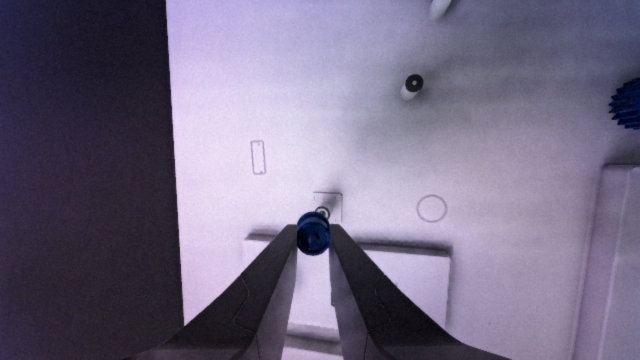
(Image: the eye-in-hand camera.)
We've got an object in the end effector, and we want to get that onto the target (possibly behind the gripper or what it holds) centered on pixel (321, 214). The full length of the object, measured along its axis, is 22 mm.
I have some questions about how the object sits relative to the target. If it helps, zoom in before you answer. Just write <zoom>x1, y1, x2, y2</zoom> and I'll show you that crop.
<zoom>260, 180, 360, 280</zoom>
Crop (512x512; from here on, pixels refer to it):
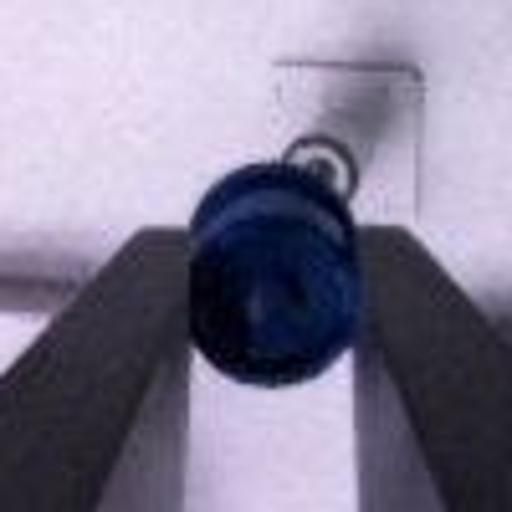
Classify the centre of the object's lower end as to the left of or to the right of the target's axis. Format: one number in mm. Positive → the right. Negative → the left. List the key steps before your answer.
Leading end at (272, 242), target at (316, 178)
Gap along the axis ≈ 19.8 mm
Pushed straight on, it lands at (314, 183)
Its miss has a component of 1.4 px to the left
Scale that way ≈ 9.73 px/mm
Offset = 1.4 / 9.73 = 0.1 mm
So: -0.1
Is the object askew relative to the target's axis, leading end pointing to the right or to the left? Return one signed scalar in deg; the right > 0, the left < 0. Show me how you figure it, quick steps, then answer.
Leading end at (272, 242)
20 mm back along its center line: (272, 329)
If it were straight, that would be at (211, 329)
The difference has a component of 59.4 px to the right
At about 13.91 px/mm, that's 59.4 / 13.91 = 4.3 mm
Its tail end leans asin(4.3 / 20) = 12° that way, so its leading end points to the left
So: -12
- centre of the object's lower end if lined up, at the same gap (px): (274, 237)
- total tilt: 12°
